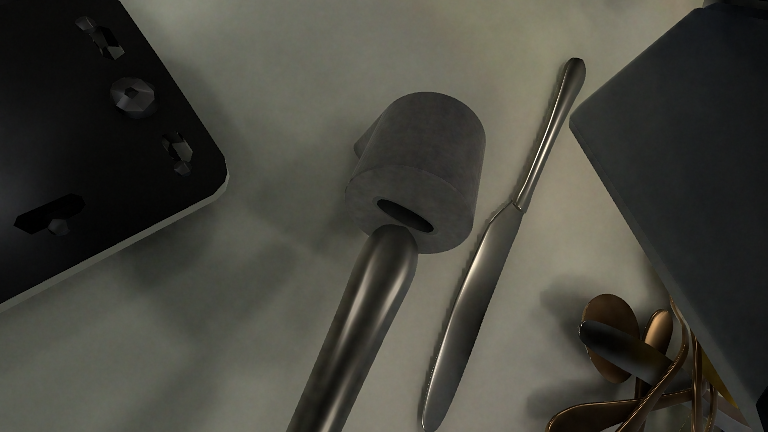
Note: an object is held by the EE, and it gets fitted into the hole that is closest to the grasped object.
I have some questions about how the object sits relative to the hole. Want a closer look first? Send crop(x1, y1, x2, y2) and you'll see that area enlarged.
crop(270, 122, 580, 432)
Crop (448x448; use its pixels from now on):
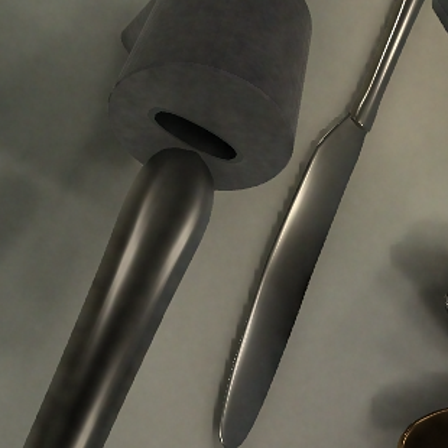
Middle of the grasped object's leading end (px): (191, 155)
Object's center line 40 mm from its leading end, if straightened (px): (128, 352)
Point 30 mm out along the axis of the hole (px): (152, 269)
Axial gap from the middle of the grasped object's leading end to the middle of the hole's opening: 3 mm
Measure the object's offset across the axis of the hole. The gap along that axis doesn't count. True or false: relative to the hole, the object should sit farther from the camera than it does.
False
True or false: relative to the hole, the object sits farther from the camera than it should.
True
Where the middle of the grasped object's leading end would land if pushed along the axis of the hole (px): (195, 144)
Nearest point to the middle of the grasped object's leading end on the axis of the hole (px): (192, 147)
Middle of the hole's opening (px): (195, 136)
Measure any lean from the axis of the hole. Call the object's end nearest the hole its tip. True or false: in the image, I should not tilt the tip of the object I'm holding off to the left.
False
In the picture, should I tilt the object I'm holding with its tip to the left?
Yes
